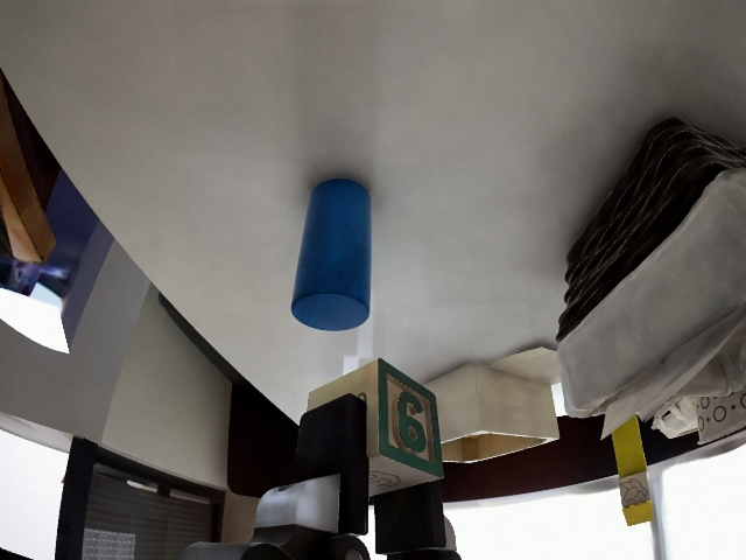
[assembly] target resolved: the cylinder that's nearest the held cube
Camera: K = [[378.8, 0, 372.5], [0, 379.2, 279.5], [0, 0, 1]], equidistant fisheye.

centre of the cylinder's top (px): [330, 314]
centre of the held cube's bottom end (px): [372, 393]
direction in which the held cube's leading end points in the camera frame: [0.00, -0.67, 0.74]
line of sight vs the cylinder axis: 59 degrees
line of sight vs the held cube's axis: 59 degrees
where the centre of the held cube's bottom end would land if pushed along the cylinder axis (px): [373, 317]
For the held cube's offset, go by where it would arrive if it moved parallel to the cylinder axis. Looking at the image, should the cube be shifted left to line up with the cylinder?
Yes
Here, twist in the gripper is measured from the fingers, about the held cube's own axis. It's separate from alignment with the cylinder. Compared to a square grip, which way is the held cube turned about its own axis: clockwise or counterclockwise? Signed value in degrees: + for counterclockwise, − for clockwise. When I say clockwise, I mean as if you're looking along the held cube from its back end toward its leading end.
0
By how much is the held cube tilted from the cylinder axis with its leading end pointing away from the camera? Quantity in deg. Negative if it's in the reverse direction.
12
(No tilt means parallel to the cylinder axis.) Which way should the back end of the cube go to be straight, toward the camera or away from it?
Away from the camera, by 12°.
